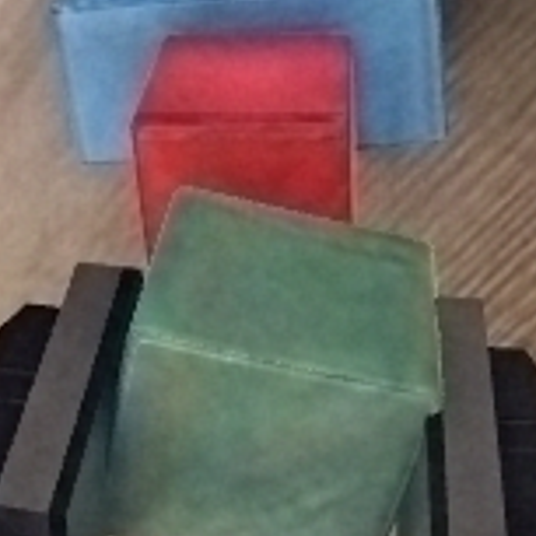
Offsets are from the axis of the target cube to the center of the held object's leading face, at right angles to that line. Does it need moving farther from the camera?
Yes.
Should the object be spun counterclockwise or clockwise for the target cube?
Counterclockwise
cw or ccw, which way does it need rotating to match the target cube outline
ccw
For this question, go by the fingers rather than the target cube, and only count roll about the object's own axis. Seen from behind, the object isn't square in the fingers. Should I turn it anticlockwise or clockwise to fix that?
anticlockwise
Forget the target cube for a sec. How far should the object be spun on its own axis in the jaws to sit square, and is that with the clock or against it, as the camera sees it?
9.3 degrees against the clock
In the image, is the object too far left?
No
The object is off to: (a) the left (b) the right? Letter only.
b
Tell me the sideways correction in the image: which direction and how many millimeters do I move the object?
Left, 6 mm
